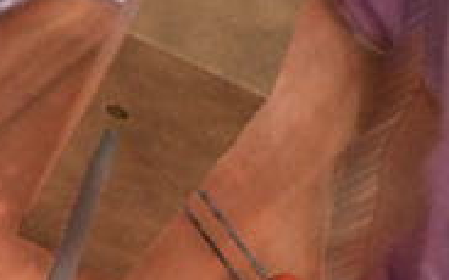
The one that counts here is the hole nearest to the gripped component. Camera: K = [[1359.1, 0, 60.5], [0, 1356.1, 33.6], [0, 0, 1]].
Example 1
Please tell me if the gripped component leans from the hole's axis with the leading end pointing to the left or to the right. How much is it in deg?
3° left
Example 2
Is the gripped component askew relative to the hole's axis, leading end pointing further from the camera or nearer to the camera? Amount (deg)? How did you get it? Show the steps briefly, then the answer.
Leading end at [110, 132]
30 mm back along its center line: [67, 257]
If it were straight, that would be at [54, 265]
The difference has a component of 10.7 px nearer to the camera
At about 2.36 px/mm, that's 10.7 / 2.36 = 4.5 mm
Its back end leans asin(4.5 / 30) = 9° that way, so its leading end points further from the camera
=> 9° further
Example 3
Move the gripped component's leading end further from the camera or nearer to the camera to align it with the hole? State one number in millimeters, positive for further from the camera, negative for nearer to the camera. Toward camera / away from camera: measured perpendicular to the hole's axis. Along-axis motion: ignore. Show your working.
Leading end at [110, 132], hole at [117, 112]
Gap along the axis ≈ 6.9 mm
Pushed straight in, it lands at [122, 104]
Its miss has a component of 9.2 px nearer to the camera
Scale that way ≈ 2.67 px/mm
Offset = 9.2 / 2.67 = 3.4 mm
=> 3.4
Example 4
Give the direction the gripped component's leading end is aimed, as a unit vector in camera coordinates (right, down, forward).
[0.27, -0.69, 0.67]
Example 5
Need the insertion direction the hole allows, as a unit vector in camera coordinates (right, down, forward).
[0.36, -0.76, 0.55]
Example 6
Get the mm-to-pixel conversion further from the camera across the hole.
2.6
